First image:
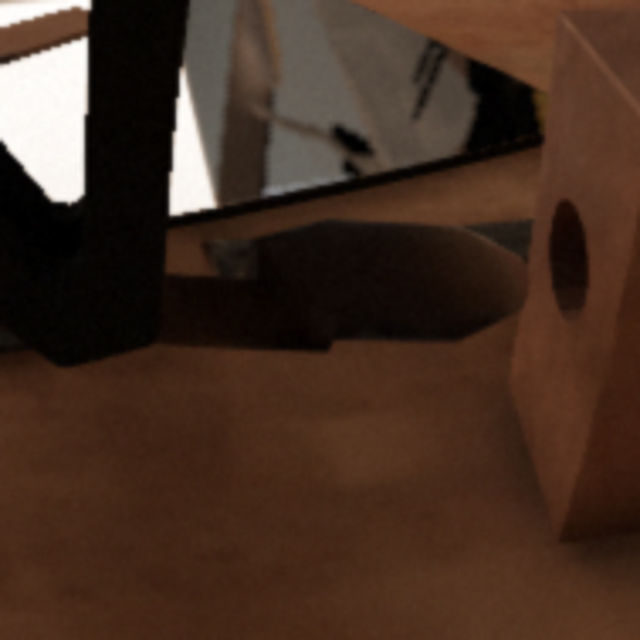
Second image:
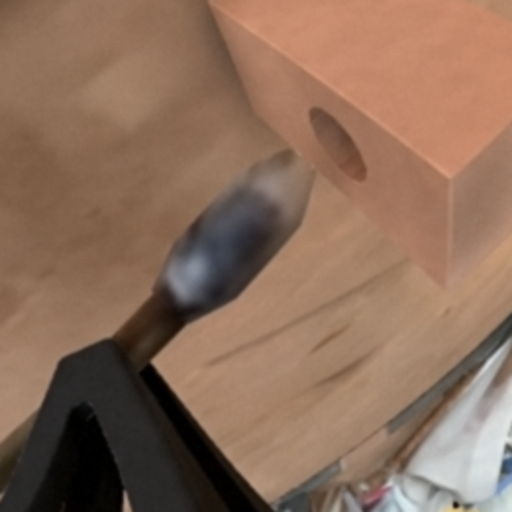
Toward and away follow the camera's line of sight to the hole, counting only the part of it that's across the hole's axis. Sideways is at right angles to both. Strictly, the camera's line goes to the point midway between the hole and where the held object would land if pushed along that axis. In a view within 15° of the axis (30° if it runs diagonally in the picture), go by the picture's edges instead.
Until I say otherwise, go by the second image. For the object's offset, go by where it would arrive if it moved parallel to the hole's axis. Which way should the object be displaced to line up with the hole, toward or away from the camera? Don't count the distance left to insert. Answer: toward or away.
toward
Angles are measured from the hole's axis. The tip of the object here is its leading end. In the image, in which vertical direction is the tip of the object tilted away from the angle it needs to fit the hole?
Up
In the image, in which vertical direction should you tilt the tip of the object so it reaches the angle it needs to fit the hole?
Down
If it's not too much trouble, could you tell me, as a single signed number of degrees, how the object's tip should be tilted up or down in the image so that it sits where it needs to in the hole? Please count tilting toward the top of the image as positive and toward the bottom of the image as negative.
-13°
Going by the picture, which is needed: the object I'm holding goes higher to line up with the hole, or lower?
lower
